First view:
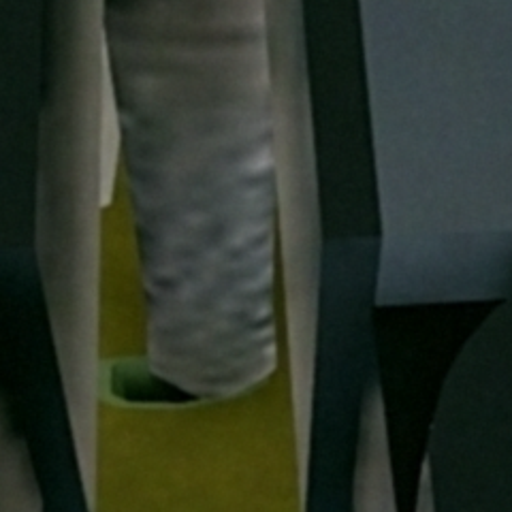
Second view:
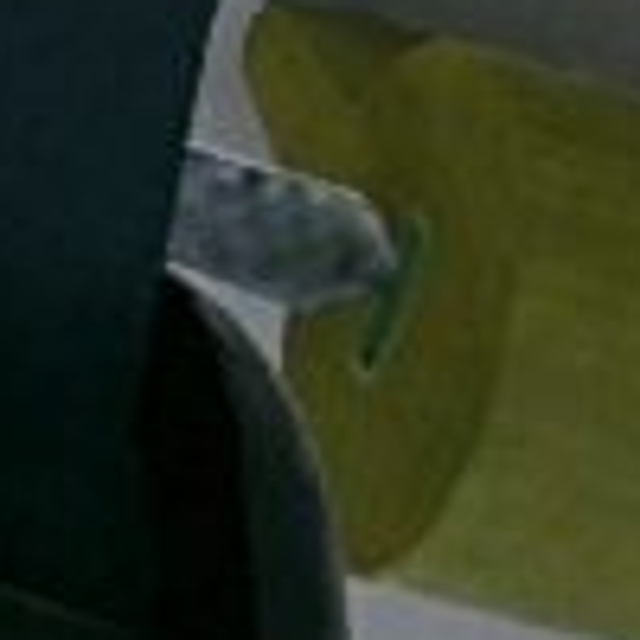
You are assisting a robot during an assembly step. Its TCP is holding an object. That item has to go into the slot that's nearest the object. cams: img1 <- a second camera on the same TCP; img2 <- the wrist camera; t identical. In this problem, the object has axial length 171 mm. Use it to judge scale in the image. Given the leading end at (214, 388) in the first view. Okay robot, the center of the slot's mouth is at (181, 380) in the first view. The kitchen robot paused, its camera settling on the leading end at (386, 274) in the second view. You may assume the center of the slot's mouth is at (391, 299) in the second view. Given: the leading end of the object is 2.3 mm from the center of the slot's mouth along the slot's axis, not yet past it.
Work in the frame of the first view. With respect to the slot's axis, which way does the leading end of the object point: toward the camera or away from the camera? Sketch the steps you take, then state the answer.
If it were straight, the object would be seen about 32° from end-on
It's seen about 20° from end-on
Its back end leans 32 - 20 = 12° toward the camera, so its leading end points away from the camera
So: away
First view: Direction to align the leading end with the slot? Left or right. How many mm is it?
left, 2.3 mm
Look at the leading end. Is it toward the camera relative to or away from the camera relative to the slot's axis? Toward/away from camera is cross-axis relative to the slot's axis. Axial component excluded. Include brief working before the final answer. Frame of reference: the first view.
The first view: leading end at (214, 388), slot at (181, 380)
The second view: leading end at (386, 274), slot at (391, 299)
Let g be the gap along the axis, d the offset away from the first view's camera, and s the offset to the right in the first view
s ≈ 2.3 mm
In the first view it looks -1.4 mm out along the axis: 0.54 g + 0.84 d - 0.01 s = -1.4
In the second view it looks 0.7 mm out along the axis: 0.91 g + 0.4 d - 0.07 s = 0.7
Solving: g = 2.3 mm, d = -3.1 mm
So: toward
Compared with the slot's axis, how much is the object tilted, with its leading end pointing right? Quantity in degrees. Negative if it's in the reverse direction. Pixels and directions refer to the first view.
-5
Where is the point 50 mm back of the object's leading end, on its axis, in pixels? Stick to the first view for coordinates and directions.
(197, 80)
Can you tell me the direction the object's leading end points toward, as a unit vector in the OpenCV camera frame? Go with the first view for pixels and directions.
[0.01, 0.36, 0.93]
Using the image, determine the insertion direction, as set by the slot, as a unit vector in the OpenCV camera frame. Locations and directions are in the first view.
[0.15, 0.52, 0.84]
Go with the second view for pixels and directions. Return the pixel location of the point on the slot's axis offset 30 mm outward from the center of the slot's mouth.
(10, 193)
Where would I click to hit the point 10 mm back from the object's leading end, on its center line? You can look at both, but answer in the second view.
(275, 236)
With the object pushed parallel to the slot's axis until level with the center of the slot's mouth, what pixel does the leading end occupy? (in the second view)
(415, 282)
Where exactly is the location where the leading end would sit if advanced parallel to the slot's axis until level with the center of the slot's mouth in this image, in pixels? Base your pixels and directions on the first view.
(218, 402)
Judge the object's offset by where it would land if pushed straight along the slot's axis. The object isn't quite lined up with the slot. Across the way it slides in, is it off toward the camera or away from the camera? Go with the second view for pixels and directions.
toward
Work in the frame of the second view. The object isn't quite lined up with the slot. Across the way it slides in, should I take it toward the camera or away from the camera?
away
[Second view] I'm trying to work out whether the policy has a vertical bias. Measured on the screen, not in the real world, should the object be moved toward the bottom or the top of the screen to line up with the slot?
Bottom
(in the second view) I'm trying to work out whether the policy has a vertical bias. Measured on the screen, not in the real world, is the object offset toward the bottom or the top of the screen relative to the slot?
Top
